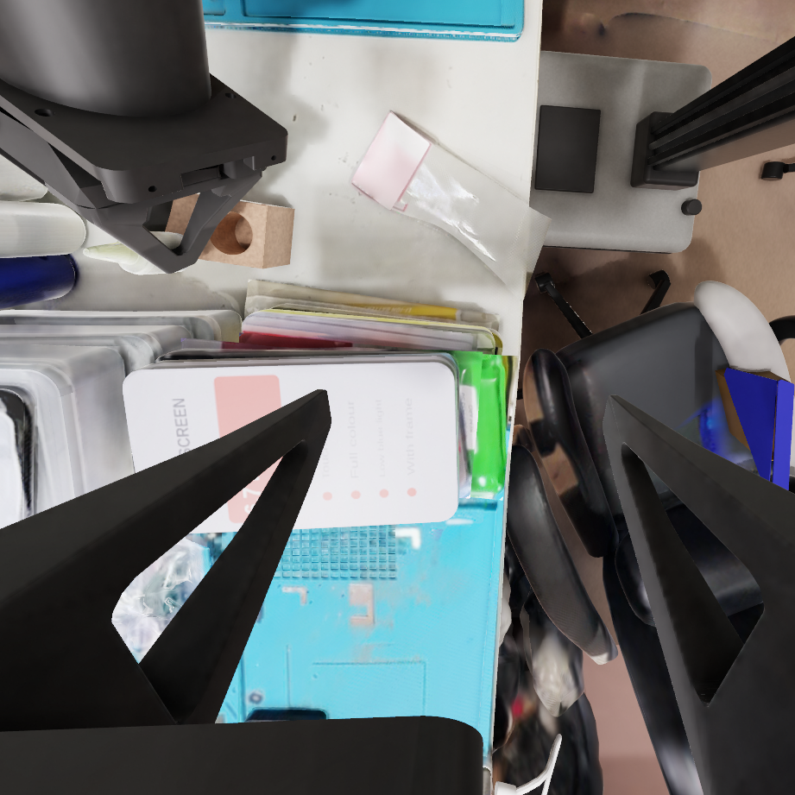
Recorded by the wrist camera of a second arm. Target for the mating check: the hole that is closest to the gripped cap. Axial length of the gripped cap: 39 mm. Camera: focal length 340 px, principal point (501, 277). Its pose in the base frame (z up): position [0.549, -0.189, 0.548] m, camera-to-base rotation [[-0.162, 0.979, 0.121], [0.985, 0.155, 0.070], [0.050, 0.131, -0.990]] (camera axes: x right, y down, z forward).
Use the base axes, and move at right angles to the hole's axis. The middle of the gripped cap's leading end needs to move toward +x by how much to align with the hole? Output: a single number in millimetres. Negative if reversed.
-13
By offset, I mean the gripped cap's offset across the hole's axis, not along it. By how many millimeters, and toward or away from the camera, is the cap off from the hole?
14 mm away from the camera.
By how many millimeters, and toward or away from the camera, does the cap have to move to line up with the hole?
14 mm toward the camera.
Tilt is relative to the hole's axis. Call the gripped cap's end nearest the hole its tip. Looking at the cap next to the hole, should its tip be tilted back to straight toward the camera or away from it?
Its tip should be tilted back away from the camera.
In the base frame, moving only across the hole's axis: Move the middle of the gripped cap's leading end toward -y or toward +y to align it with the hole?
+y
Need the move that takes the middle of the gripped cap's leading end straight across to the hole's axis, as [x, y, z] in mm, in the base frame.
[-13.1, 12.0, 0.0]
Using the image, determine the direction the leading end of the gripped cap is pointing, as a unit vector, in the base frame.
[0.01, 0.17, -0.98]
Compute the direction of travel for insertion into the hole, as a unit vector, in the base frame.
[0.00, 0.00, -1.00]
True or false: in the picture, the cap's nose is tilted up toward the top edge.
False
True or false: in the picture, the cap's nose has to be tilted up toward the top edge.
True
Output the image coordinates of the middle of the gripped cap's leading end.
(176, 252)
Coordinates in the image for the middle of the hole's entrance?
(230, 233)
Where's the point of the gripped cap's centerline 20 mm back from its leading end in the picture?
(135, 253)
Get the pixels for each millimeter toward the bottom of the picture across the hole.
1.6
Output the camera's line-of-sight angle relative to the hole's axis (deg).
35
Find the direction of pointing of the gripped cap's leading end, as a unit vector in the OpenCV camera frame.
[0.12, -0.09, 0.99]
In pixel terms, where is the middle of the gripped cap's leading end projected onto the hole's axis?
(199, 233)
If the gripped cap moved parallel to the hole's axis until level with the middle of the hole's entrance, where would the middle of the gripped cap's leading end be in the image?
(210, 250)
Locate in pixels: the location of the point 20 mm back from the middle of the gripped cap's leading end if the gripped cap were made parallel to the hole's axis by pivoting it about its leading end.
(141, 254)
